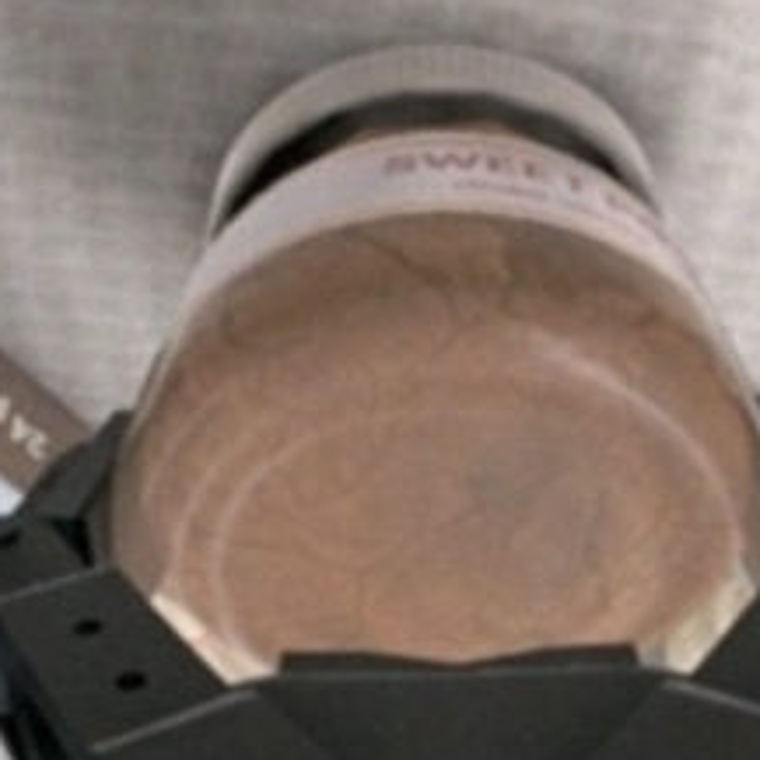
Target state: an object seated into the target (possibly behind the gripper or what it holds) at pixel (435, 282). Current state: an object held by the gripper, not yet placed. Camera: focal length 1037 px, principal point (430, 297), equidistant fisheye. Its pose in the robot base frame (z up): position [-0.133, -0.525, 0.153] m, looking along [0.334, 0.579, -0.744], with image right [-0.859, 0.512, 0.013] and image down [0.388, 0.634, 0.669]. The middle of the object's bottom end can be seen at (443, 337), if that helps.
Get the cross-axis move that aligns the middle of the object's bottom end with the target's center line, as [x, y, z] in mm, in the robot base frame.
[1.1, -0.2, 0.0]

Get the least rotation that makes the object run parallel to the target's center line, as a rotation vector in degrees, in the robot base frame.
[-13, 7, 0]

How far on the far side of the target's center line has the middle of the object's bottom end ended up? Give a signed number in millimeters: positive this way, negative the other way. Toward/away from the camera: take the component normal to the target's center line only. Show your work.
Leading end at (443, 337), target at (435, 282)
Gap along the axis ≈ 14.4 mm
Pushed straight in, it lands at (442, 280)
Its miss has a component of 1.6 px toward the camera
Scale that way ≈ 4.26 px/mm
Offset = 1.6 / 4.26 = 0.4 mm
Final answer: -0.4

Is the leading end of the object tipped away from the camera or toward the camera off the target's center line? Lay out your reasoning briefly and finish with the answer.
Leading end at (443, 337)
50 mm back along its center line: (447, 531)
If it were straight, that would be at (451, 595)
The difference has a component of 52.9 px toward the camera
At about 4.17 px/mm, that's 52.9 / 4.17 = 12.7 mm
Its tail end leans asin(12.7 / 50) = 15° that way, so its leading end points away from the camera
Final answer: Away

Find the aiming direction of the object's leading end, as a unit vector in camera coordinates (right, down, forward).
[0.00, -0.46, 0.89]

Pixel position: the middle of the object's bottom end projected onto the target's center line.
(437, 338)
